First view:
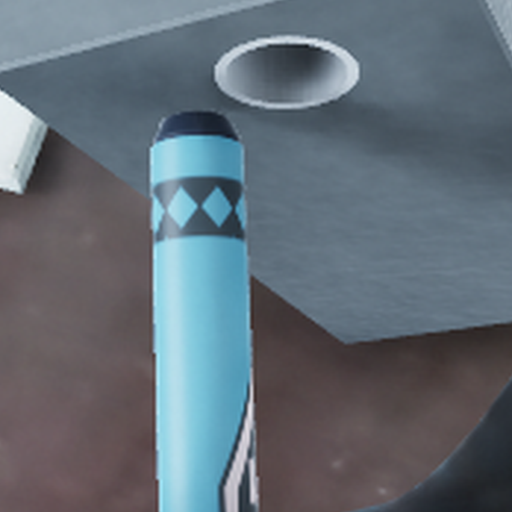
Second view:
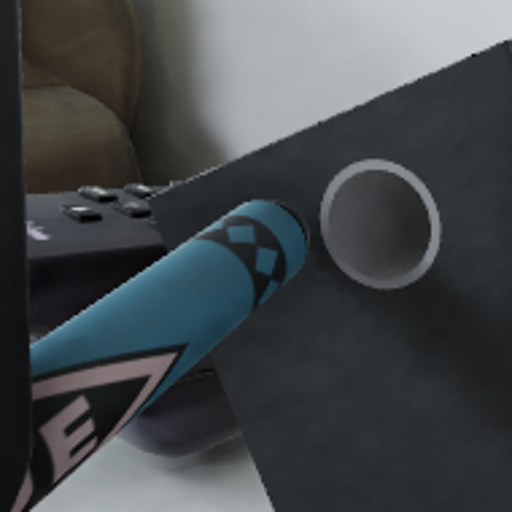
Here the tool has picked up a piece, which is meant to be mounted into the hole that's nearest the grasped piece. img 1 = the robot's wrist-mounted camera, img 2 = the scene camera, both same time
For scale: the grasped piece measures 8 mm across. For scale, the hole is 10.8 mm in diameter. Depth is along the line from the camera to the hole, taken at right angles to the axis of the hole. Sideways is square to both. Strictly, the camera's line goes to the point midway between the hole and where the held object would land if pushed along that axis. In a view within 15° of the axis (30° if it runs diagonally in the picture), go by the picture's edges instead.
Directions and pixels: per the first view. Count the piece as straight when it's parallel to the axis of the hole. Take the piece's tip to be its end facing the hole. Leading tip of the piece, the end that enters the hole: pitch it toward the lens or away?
Away
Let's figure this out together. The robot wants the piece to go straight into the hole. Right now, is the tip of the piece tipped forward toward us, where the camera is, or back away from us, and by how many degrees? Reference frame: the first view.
Forward toward us, 9.4 degrees.
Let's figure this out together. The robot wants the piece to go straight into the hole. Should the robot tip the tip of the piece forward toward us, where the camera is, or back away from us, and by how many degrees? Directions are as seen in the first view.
Back away from us, 9.4 degrees.
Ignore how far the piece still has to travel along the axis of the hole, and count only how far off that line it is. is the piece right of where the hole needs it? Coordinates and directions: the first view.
no
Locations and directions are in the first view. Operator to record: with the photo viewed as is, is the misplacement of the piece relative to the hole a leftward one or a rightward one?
Leftward
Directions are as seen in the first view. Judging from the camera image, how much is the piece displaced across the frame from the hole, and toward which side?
8.0 mm toward the left
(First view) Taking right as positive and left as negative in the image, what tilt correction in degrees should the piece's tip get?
2.2°
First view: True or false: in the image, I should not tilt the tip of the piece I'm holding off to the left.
True
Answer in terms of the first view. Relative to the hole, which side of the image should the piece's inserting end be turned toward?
Right
